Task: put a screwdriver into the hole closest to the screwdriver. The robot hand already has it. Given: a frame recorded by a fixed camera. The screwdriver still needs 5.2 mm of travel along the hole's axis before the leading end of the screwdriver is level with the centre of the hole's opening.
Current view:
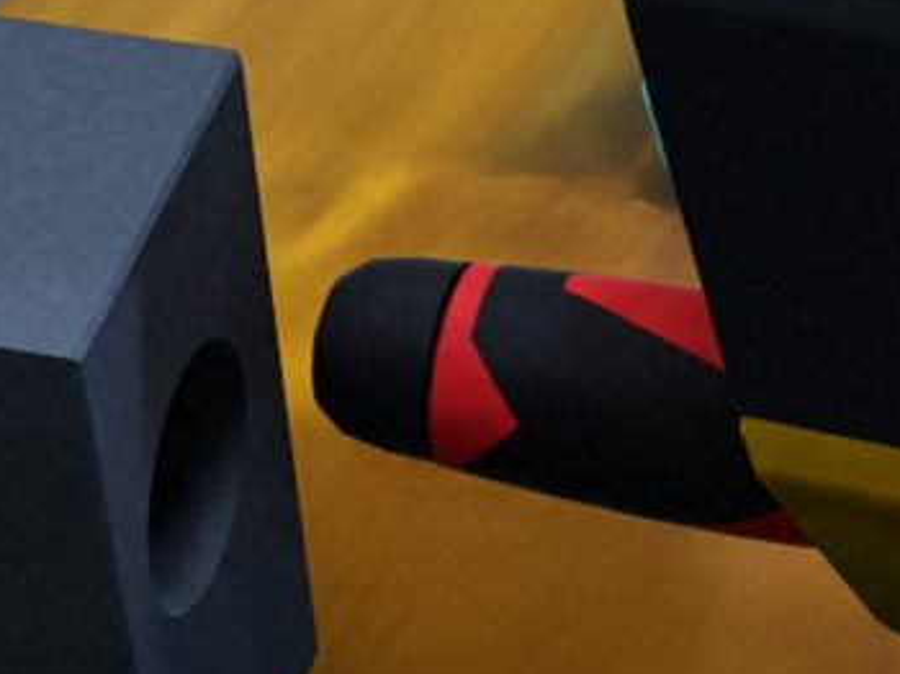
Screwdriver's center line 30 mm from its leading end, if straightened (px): (654, 392)
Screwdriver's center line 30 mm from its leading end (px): (652, 401)
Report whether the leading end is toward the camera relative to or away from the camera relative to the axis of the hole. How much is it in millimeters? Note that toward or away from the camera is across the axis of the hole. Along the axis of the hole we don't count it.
Away, 11.4 mm
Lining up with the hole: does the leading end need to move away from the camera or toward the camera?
Toward
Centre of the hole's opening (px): (198, 476)
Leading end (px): (320, 338)
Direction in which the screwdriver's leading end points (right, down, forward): [-0.95, -0.19, 0.23]
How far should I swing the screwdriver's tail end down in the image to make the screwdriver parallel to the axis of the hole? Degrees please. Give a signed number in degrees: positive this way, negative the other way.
-1
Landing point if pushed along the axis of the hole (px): (264, 329)
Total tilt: 1°
